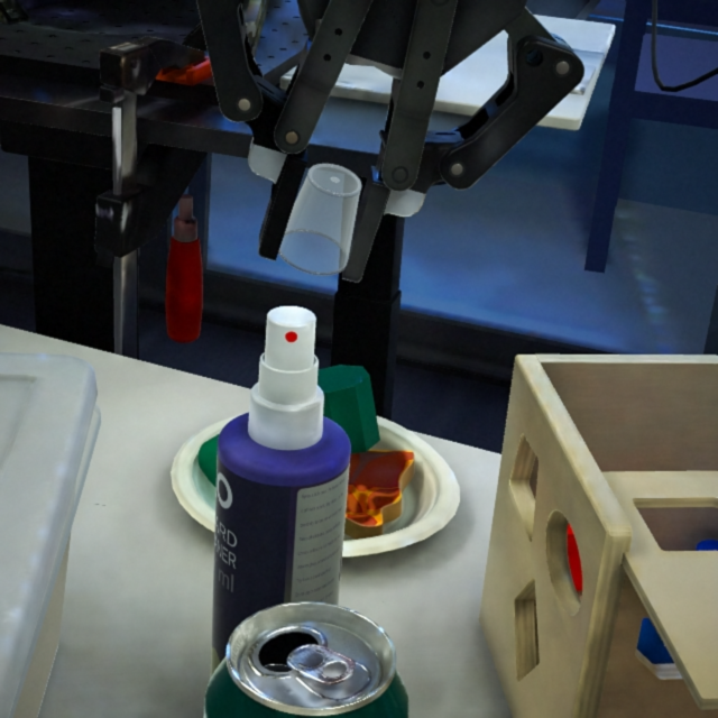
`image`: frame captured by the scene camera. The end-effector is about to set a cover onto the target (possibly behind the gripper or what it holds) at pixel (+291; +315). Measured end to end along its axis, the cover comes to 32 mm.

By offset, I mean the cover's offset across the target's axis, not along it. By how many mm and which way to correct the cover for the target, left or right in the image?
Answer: 6 mm left
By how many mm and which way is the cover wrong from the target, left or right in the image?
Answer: 6 mm right
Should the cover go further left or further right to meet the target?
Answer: left
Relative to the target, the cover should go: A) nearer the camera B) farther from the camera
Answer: B
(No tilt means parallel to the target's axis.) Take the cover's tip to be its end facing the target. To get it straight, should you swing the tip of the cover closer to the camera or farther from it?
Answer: closer
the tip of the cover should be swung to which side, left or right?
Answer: right
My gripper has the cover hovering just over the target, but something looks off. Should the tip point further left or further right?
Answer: Further right.
